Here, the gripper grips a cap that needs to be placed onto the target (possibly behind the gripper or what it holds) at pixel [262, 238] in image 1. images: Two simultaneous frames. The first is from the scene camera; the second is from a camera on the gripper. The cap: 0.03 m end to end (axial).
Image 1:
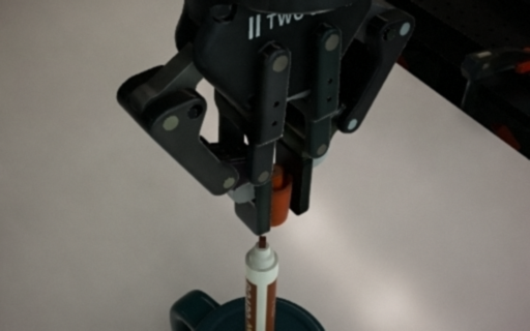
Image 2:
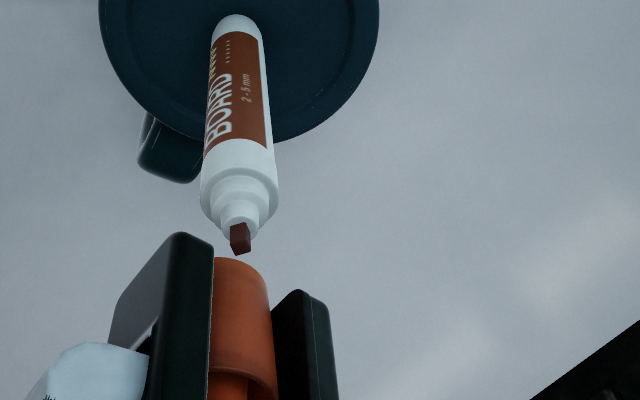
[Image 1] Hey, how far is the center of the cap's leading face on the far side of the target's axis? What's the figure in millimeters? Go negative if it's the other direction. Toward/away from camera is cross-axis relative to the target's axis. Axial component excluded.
3.4
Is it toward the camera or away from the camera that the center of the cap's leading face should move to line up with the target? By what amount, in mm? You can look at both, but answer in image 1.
toward, 3.4 mm
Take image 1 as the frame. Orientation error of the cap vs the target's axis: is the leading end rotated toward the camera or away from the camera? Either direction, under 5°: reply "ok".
ok
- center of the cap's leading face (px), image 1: x=269, y=213
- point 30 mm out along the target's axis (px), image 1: x=263, y=198
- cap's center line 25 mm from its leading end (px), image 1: x=271, y=178
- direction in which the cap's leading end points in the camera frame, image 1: [-0.03, 0.72, 0.69]
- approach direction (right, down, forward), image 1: [-0.02, 0.72, 0.69]
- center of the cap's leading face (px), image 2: x=217, y=294
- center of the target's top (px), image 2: x=240, y=248
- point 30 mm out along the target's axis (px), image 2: x=242, y=363
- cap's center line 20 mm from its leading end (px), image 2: x=215, y=381
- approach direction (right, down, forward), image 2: [-0.11, -0.58, 0.81]
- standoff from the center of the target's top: 15.4 mm
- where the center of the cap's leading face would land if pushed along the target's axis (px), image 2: x=219, y=240
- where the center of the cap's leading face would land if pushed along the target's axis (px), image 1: x=269, y=233
